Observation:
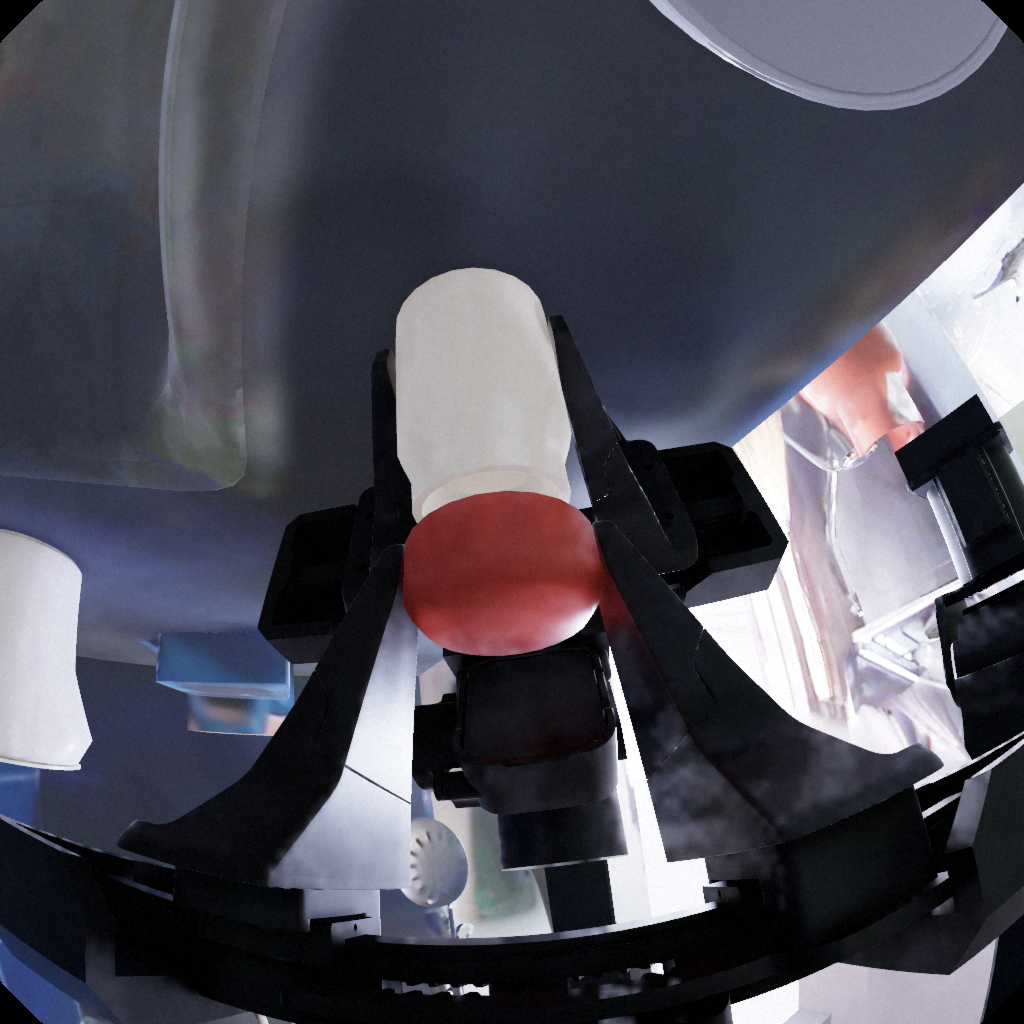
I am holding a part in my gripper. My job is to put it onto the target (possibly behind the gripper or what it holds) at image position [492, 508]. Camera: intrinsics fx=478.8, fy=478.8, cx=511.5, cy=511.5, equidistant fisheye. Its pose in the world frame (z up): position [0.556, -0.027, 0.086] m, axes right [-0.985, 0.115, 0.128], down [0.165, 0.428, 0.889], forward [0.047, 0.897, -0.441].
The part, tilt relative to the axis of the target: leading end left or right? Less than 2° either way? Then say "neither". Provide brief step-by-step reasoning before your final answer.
Leading end at [500, 554]
10 mm back along its center line: [504, 594]
If it were straight, that would be at [505, 597]
The difference has a component of 1.0 px left
At about 4.78 px/mm, that's 1.0 / 4.78 = 0.2 mm
Its rear end leans asin(0.2 / 10) = 1° that way, so its leading end points right
=> neither
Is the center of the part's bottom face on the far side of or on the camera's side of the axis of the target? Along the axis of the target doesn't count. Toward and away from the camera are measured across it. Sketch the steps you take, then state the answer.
Leading end at [500, 554], target at [492, 508]
Gap along the axis ≈ 8.0 mm
Pushed straight on, it lands at [496, 521]
Its miss has a component of 13.3 px away from the camera
Scale that way ≈ 2.0 px/mm
Offset = 13.3 / 2.0 = 6.6 mm
=> far side
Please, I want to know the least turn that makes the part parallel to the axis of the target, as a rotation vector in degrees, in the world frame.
[-12, 0, 0]
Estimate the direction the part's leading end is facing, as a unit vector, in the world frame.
[0.00, 0.21, -0.98]
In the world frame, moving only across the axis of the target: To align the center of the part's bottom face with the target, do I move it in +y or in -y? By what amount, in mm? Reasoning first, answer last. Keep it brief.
Move right ≈ -0.5 mm, along [-1.00, 0.09, 0.00]
Move away from the camera ≈ -6.6 mm, along [0.09, 1.00, 0.00]
y: -0.5 × 0.09 + -6.6 × 1.0 = -6.6 mm
=> -y, 6.6 mm
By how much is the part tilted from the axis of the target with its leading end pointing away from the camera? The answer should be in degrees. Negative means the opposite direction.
12
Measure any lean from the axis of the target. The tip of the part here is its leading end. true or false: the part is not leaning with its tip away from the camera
false
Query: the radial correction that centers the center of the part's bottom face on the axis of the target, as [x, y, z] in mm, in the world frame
[-0.1, -6.7, 0.0]
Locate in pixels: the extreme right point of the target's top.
[571, 498]
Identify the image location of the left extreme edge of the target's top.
[413, 518]
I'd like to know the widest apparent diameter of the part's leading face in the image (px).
192 px
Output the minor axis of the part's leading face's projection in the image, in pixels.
107 px
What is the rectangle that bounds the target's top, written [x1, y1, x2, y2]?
[412, 465, 569, 540]
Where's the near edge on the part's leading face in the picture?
[493, 491]
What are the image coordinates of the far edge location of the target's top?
[496, 539]
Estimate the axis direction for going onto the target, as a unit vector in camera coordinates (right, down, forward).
[-0.13, -0.89, 0.44]
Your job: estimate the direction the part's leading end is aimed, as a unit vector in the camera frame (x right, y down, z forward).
[-0.10, -0.78, 0.62]
